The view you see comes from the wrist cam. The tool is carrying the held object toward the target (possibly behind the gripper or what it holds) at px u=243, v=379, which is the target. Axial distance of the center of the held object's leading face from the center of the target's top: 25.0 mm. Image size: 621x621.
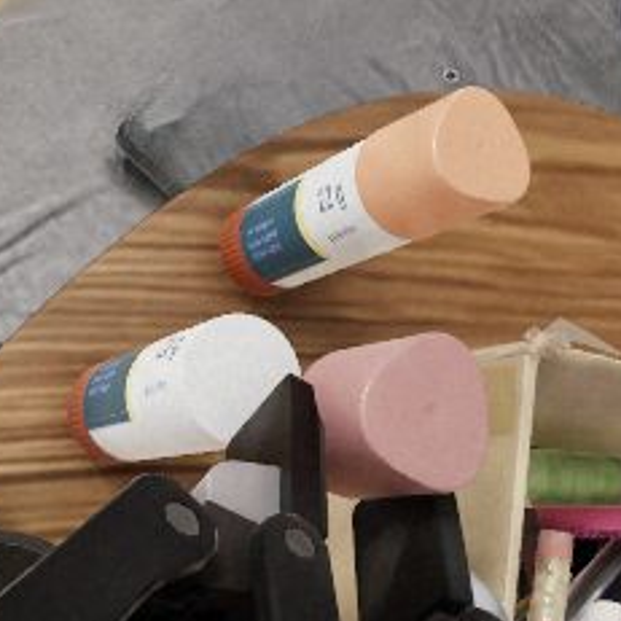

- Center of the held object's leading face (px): [355, 424]
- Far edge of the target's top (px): [300, 369]
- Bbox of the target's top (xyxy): [181, 313, 301, 446]
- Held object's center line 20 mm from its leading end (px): [418, 414]
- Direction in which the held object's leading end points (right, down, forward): [-0.52, 0.08, 0.85]
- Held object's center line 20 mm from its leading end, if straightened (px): [418, 415]
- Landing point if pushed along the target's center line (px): [289, 433]
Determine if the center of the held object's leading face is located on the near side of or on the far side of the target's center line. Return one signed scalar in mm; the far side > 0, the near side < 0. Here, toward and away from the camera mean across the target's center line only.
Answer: 8.1
